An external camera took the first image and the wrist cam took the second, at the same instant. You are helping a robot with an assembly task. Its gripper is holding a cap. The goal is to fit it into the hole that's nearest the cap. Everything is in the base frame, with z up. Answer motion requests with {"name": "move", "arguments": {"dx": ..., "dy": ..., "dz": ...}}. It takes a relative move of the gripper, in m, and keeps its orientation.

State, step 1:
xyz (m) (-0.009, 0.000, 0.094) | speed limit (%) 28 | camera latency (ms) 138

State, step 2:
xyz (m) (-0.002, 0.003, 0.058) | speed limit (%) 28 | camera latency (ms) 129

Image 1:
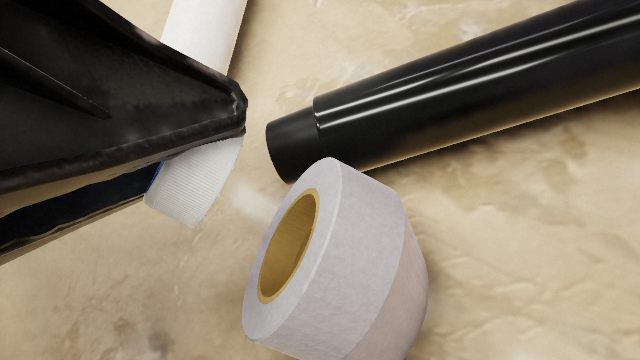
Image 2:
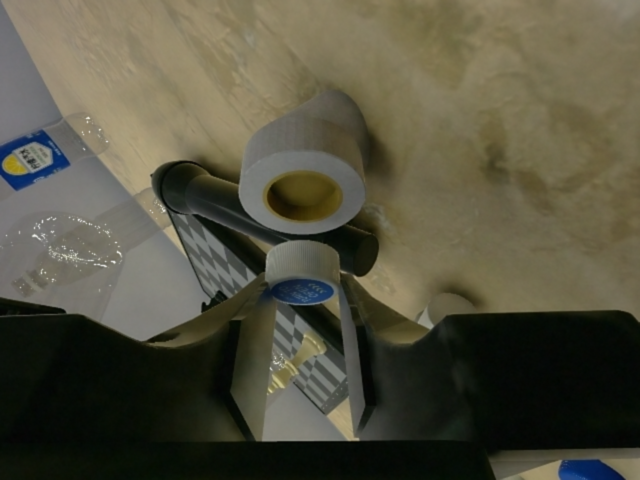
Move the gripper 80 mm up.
{"name": "move", "arguments": {"dx": 0.000, "dy": 0.000, "dz": 0.080}}
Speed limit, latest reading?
28%
